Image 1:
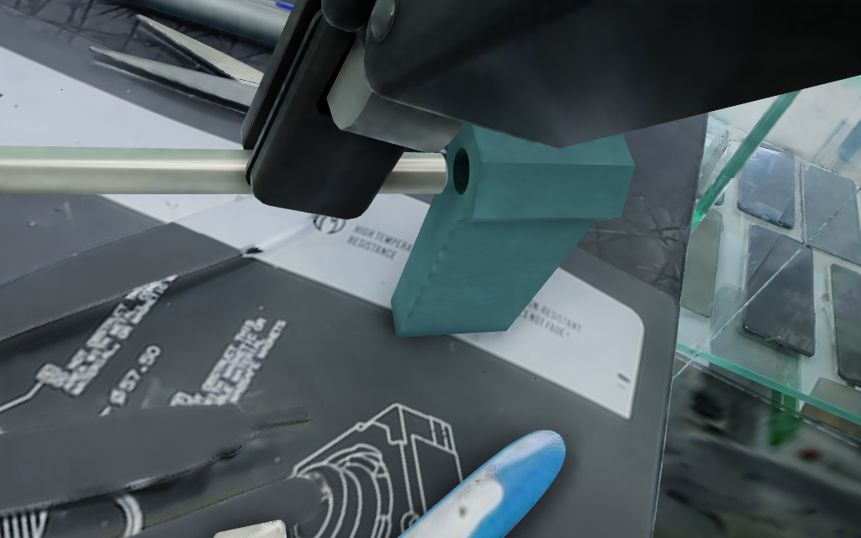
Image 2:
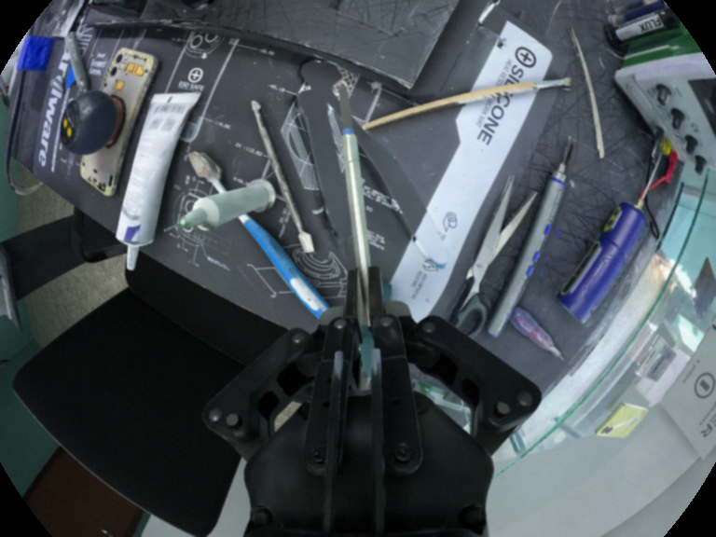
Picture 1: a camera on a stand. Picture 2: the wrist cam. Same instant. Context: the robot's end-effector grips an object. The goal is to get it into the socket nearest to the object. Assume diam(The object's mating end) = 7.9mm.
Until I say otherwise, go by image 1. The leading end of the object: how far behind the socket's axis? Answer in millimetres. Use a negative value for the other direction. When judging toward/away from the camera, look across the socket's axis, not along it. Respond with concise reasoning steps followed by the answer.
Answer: Image 1: leading end at [443, 173], socket at [461, 171]
Image 2: leading end at [369, 323], socket at [375, 328]
Let g be the gap along the axis, d the offset away from image 1's camera, and s the offset downward in image 1
s ≈ 0.5 mm
In image 1 it looks 3.5 mm out along the axis: 0.94 g + 0.35 d = 3.5
In image 2 it looks -3.1 mm across the axis (right is positive): 0.75 d - 0.66 s = -3.1
Solving: g = 5.1 mm, d = -3.7 mm
=> -3.7
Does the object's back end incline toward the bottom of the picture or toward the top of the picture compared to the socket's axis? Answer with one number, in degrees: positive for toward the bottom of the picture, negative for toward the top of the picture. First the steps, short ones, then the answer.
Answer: Leading end at [443, 173]
50 mm back along its center line: [170, 171]
If it were straight, that would be at [170, 168]
The difference has a component of 2.6 px toward the bottom of the picture
At about 5.81 px/mm, that's 2.6 / 5.81 = 0.4 mm
Its back end leans asin(0.4 / 50) = 0° that way
=> 0
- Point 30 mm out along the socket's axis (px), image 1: [312, 168]
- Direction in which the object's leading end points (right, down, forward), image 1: [0.95, -0.03, 0.30]
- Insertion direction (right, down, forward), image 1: [0.95, -0.03, 0.31]
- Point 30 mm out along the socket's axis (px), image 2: [371, 284]
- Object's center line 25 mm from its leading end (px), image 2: [365, 286]
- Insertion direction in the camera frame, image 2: [0.11, 0.93, 0.35]
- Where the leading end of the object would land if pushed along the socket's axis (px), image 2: [370, 330]
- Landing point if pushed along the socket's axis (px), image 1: [467, 173]
